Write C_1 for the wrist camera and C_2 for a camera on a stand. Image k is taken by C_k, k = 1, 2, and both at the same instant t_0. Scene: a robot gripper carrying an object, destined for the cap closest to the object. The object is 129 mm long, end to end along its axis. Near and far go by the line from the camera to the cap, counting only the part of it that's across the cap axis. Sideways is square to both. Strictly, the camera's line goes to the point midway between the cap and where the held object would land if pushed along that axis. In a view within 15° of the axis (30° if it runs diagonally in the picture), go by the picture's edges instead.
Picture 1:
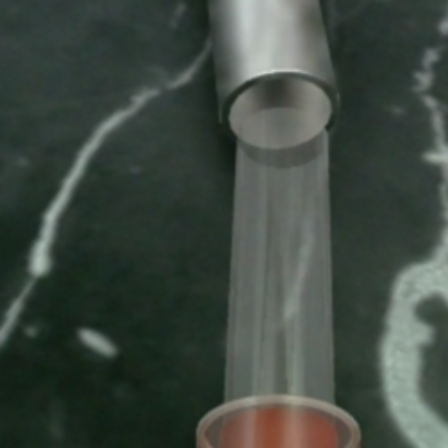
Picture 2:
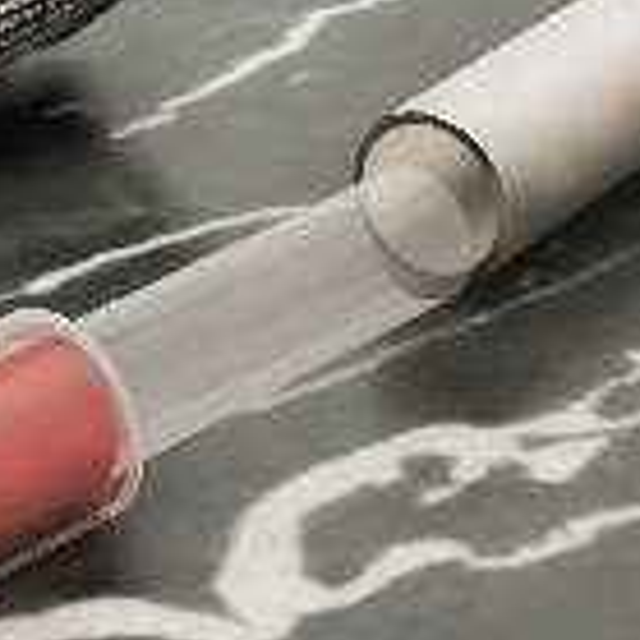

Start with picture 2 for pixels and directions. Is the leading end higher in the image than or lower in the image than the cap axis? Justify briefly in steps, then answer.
Leading end at x=418, y=234, cap at x=429, y=199
Gap along the axis ≈ 1.8 mm
Pushed straight in, it lands at x=431, y=225
Its miss has a component of 22.8 px toward the bottom of the picture
Scale that way ≈ 13.45 px/mm
Offset = 22.8 / 13.45 = 1.7 mm
Answer: lower

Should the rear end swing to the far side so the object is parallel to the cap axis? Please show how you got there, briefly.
If it were straight, the object would be seen about 40° from end-on
It's seen about 46° from end-on
Its rear end leans 46 - 40 = 6° to the far side, so its leading end points to the near side
Answer: no

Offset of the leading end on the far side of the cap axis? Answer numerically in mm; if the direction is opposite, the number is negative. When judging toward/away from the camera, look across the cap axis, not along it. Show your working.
Picture 2: leading end at x=418, y=234, cap at x=429, y=199
Picture 1: leading end at x=282, y=138, cap at x=280, y=114
Let g be the gap along the axis, d the offset away from picture 2's camera, and s the offset downward in picture 2
s ≈ 1.7 mm
In picture 2 it looks 2.1 mm out along the axis: 0.64 g + 0.77 d = 2.1
In picture 1 it looks -0.2 mm across the axis (right is positive): -0.86 d + 0.51 s = -0.2
Solving: g = 1.8 mm, d = 1.2 mm
Answer: 1.2

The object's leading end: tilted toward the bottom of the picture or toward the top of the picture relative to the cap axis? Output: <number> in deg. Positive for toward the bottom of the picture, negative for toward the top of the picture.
5
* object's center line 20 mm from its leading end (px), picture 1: x=280, y=282
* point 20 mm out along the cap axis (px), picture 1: x=302, y=256
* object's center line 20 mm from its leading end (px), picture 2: x=234, y=328
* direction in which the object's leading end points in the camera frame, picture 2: [0.67, -0.38, 0.64]
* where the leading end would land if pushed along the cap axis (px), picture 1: x=280, y=126

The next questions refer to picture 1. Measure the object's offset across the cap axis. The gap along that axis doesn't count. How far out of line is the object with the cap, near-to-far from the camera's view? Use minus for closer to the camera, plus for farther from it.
+2.1 mm

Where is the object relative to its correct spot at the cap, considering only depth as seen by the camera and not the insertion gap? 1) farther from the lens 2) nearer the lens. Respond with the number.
1
